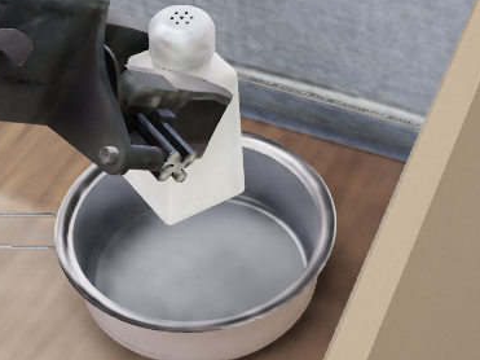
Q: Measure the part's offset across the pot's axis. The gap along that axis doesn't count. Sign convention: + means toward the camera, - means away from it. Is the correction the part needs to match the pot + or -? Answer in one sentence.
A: The correction is +.
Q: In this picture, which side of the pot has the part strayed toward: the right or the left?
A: It has strayed toward the left.
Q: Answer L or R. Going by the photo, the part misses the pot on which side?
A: L
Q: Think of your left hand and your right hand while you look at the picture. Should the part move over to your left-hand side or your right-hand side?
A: It should move over to the right-hand side.
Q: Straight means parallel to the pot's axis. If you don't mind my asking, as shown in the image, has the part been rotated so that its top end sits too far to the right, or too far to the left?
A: Its top end sits 4° too far to the right.
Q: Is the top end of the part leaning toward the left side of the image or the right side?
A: Right side
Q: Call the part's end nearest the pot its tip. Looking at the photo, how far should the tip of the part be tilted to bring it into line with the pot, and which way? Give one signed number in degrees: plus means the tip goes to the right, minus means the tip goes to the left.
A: 4°
